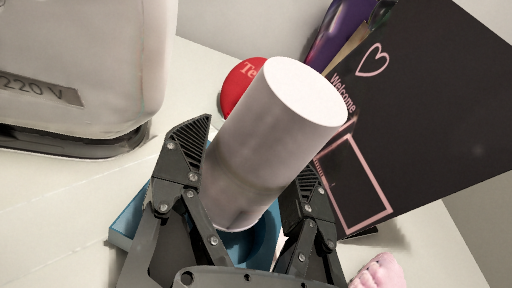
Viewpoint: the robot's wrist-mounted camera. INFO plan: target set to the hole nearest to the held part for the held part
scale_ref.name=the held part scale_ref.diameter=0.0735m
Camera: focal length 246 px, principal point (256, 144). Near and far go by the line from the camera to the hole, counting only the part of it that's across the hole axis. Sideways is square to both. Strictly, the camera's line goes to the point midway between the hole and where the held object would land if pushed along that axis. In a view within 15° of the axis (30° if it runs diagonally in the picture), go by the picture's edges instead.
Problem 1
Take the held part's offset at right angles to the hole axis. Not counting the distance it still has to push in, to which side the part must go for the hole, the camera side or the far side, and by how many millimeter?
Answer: To the camera side, 9.1 mm.
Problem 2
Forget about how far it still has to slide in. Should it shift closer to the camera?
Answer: Yes
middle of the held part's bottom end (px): (227, 190)
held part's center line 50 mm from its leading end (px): (251, 158)
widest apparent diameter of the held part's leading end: 84 px
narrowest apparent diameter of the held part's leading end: 70 px
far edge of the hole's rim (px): (250, 192)
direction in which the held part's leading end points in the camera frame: [-0.44, 0.60, 0.67]
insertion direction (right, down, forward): [-0.44, 0.58, 0.69]
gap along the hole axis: 18.5 mm
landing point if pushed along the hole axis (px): (220, 199)
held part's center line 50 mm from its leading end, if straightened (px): (251, 160)
